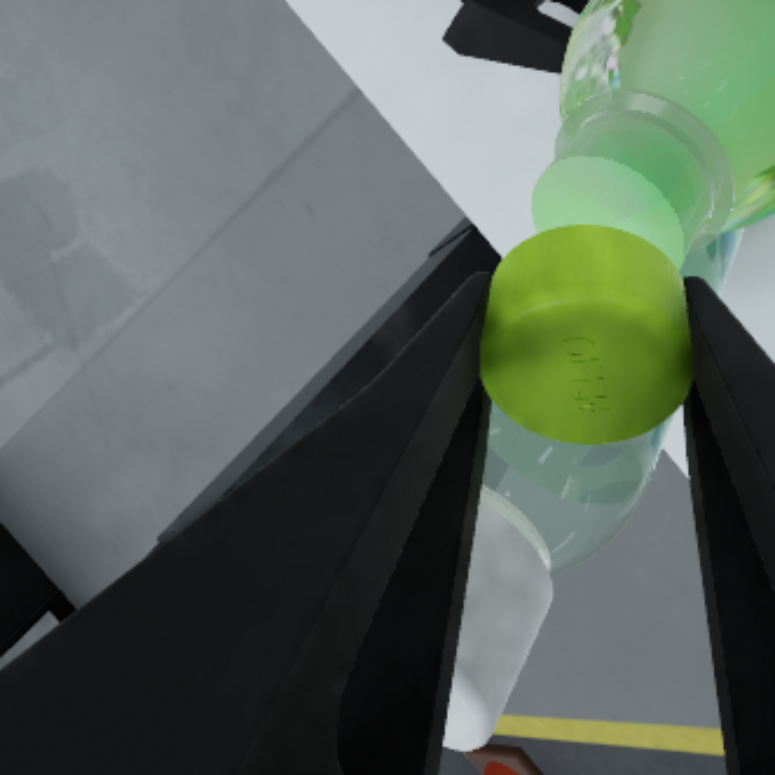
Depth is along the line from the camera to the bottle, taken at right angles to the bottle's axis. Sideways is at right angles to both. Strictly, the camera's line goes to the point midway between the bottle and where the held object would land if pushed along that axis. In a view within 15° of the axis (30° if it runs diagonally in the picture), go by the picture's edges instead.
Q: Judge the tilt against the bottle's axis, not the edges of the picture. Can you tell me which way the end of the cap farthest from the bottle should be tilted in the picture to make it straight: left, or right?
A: Left

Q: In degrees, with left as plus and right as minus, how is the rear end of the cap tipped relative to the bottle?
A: -21°

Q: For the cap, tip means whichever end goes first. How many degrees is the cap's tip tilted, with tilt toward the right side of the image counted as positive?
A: -21°

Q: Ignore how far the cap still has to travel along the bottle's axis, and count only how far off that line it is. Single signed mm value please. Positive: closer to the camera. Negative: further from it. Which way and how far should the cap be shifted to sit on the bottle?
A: 9.1
